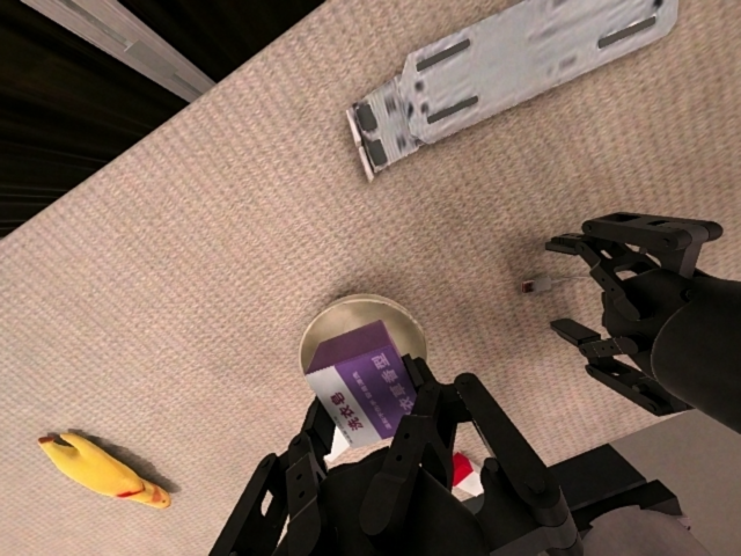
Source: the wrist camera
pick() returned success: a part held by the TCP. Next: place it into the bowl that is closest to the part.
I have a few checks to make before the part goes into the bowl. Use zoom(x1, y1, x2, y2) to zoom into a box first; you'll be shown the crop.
zoom(240, 190, 500, 450)
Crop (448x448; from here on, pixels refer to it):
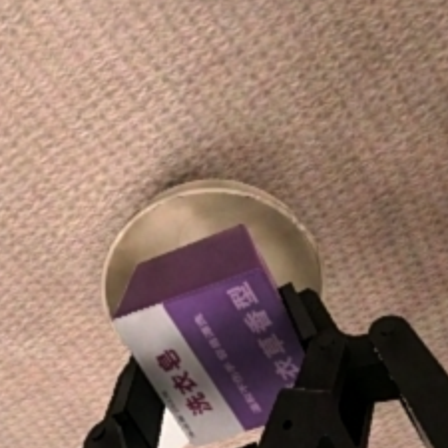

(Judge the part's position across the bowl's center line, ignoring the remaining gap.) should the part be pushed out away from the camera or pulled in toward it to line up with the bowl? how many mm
pushed out away from the camera, 4.4 mm

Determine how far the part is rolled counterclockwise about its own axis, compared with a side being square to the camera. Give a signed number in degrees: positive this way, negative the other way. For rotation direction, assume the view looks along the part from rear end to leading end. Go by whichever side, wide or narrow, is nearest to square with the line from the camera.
29.0
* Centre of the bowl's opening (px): (214, 294)
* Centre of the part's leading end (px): (219, 298)
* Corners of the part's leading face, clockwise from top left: (134, 264), (241, 216), (301, 331), (200, 371)
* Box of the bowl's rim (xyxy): [105, 192, 321, 381]
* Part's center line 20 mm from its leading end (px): (218, 326)
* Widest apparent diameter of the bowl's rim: 216 px
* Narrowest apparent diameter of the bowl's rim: 187 px
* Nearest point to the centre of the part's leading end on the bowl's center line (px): (213, 306)
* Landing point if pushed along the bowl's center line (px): (219, 286)
